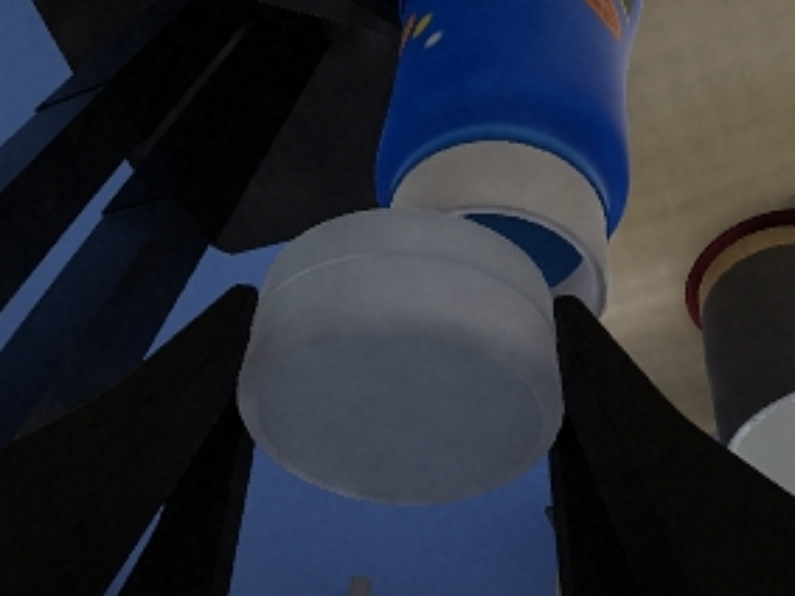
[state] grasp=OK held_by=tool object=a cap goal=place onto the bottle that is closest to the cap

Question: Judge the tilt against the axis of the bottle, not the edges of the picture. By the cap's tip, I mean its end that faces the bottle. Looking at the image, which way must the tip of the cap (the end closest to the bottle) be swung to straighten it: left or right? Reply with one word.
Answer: right
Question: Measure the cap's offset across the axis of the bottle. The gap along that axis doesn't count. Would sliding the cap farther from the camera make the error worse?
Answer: Yes
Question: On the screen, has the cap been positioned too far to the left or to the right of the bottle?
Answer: It has been positioned too far to the left.
